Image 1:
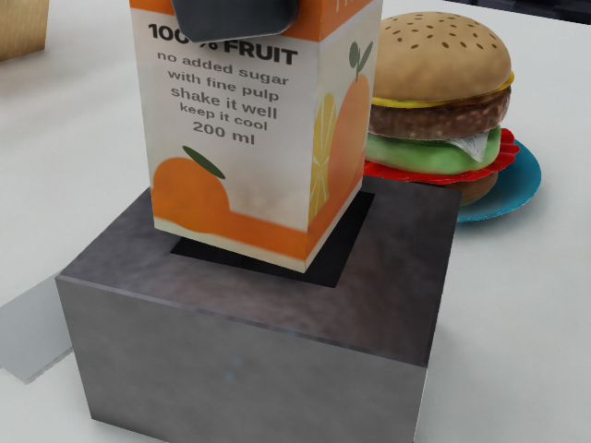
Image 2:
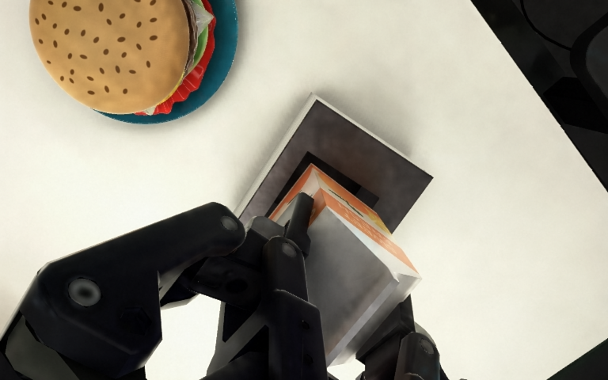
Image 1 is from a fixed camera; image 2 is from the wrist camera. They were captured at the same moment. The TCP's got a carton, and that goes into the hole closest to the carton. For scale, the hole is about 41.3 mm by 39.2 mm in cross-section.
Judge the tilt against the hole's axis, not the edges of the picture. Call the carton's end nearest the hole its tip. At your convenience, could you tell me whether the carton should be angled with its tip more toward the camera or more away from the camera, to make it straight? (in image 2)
Toward
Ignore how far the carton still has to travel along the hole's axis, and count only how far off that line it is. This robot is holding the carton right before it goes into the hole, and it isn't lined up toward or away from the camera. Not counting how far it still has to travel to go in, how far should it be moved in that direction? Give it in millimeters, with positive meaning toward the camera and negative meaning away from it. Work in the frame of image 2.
+3 mm
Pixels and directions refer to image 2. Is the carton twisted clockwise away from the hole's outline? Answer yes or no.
Yes
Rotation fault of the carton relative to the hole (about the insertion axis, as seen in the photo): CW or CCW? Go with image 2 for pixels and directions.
CW
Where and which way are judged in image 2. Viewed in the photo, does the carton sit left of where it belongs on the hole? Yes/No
Yes
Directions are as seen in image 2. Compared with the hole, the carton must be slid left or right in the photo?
Right
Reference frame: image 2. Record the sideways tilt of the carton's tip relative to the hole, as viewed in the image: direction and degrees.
Left, 2°
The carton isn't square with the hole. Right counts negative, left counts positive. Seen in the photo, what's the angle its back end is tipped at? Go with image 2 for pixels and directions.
-2°
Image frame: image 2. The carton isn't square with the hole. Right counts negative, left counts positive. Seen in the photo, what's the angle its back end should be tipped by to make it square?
2°
